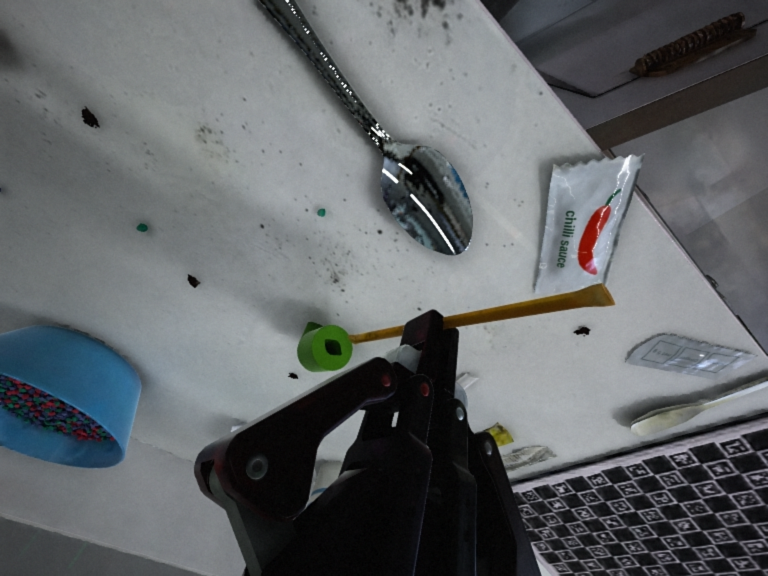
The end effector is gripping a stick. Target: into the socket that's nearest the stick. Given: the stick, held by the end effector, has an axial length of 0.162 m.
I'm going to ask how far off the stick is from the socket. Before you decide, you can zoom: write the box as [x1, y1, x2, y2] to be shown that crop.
[290, 300, 390, 400]
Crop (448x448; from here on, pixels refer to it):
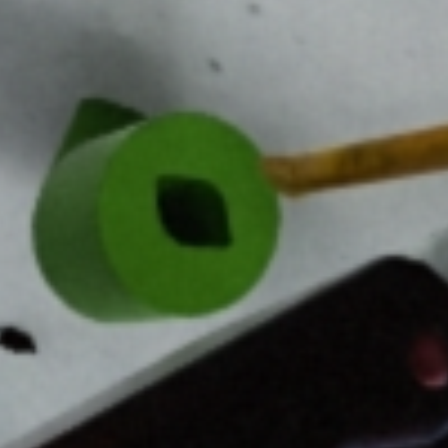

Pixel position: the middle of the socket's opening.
[193, 212]

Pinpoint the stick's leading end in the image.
[278, 178]

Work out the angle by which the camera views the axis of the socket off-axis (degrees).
26.8 degrees

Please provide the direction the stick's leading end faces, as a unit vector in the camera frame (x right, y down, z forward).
[-0.57, 0.22, 0.80]

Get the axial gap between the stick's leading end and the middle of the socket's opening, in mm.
14.1 mm

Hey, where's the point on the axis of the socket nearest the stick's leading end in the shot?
[234, 203]

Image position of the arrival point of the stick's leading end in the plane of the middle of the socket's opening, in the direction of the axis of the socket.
[236, 188]

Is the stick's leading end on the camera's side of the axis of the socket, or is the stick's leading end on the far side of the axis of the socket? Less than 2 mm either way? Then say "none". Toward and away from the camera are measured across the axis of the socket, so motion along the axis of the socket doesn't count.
Far side

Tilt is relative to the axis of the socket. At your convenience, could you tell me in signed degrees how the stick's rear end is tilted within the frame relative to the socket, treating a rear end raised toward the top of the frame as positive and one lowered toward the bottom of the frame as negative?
-1.6°
